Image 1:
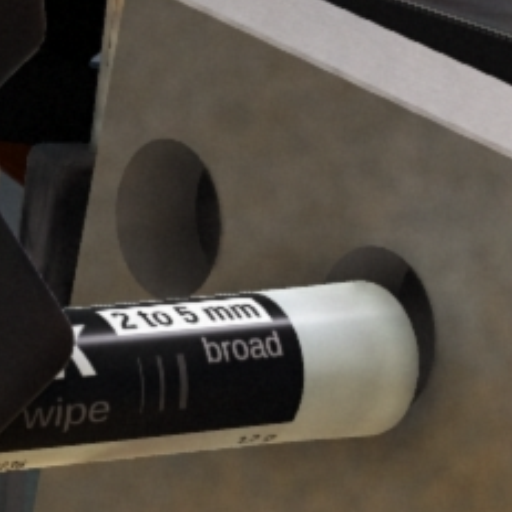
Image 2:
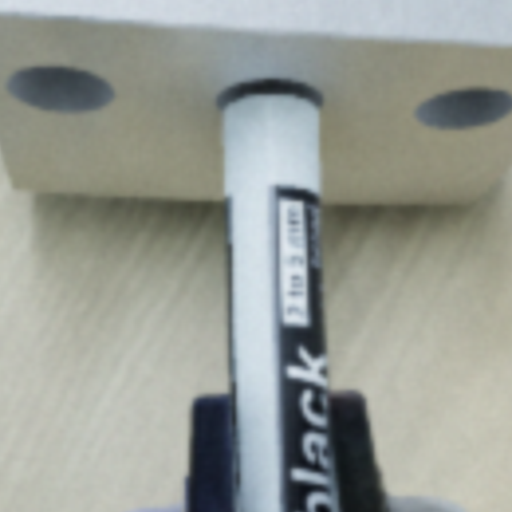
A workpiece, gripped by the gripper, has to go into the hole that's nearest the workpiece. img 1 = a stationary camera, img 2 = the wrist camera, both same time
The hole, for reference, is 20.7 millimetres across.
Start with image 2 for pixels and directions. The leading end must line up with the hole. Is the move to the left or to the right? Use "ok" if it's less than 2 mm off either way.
ok
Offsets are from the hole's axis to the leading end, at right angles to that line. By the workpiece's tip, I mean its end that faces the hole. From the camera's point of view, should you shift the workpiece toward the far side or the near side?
The near side
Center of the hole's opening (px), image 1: [374, 332]
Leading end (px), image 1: [367, 358]
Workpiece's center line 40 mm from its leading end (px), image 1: [101, 382]
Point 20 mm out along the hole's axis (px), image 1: [247, 345]
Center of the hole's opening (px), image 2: [269, 102]
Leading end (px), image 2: [271, 113]
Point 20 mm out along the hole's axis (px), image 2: [272, 202]
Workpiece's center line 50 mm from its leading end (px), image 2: [278, 373]
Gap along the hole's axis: 1.0 mm
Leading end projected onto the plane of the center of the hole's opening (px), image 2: [271, 108]
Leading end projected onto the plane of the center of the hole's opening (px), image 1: [373, 357]
